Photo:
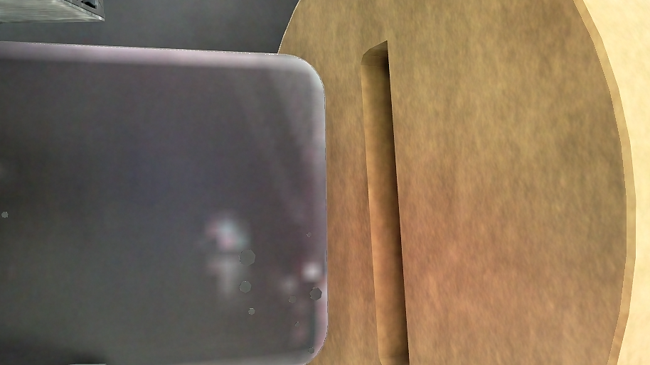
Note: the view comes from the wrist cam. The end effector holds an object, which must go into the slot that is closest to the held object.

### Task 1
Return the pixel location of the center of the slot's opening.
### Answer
(383, 206)

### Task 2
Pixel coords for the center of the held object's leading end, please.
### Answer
(322, 210)

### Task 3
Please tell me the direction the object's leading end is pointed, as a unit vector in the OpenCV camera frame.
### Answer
[0.93, 0.00, 0.36]

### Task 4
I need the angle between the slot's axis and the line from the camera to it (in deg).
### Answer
56 degrees

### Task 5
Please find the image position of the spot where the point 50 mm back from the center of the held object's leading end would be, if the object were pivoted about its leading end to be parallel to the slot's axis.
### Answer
(128, 215)

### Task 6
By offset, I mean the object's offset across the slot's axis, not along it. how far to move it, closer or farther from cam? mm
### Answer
closer, 9.3 mm

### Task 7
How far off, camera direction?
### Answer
9.3 mm too far from the camera.

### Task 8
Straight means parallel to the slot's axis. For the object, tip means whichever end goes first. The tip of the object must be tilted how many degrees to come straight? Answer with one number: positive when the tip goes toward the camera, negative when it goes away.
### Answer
-12°

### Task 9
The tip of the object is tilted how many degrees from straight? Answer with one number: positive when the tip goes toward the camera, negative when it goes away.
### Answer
+12°

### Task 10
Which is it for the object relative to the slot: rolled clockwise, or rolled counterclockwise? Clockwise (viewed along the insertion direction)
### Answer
Clockwise

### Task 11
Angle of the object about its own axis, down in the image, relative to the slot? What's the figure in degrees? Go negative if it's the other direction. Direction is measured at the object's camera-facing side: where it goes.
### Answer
6
